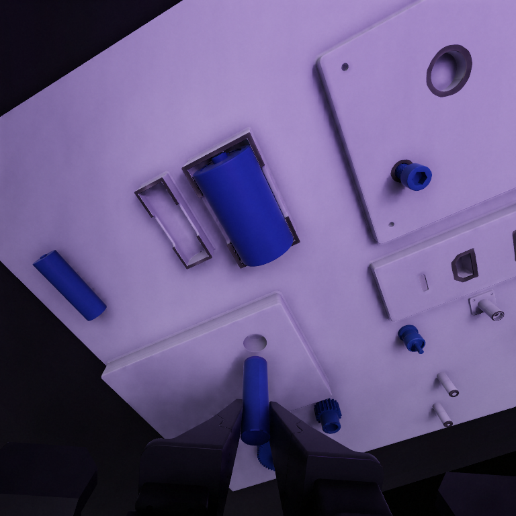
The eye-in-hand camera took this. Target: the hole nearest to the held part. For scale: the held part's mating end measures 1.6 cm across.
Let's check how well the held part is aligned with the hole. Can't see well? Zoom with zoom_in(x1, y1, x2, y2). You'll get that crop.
zoom_in(180, 310, 320, 450)
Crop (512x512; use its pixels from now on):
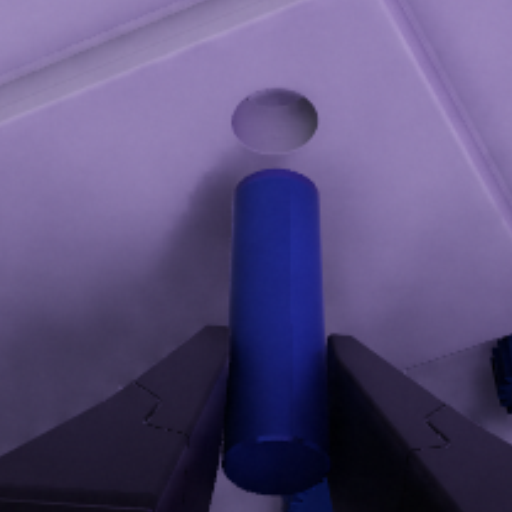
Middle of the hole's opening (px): (275, 122)
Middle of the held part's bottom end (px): (276, 196)
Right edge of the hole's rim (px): (318, 120)
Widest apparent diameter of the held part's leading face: 86 px
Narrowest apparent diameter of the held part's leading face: 58 px
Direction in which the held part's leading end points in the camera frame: [-0.01, -0.52, 0.86]
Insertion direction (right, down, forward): [-0.03, -0.46, 0.89]
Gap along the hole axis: 16.1 mm
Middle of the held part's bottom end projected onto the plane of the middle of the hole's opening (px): (274, 133)
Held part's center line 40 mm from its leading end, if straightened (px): (282, 396)
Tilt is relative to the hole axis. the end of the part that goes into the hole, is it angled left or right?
right
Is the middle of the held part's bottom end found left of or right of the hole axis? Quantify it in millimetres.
Left, 0.2 mm
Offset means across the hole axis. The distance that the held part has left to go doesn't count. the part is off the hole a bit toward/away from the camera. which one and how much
away, 2.8 mm
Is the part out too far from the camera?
Yes
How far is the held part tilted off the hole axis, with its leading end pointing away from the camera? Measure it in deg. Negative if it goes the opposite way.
-4
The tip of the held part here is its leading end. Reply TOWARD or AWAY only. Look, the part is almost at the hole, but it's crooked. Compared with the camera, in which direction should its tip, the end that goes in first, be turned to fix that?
AWAY
